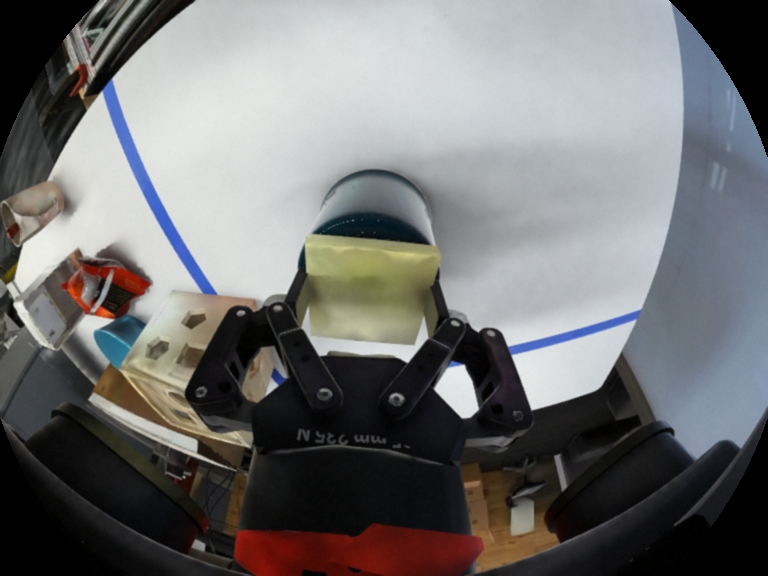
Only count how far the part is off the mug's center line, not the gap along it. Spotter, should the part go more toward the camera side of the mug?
Yes
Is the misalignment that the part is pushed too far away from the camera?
Yes
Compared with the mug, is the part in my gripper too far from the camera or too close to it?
It's too far from the camera.
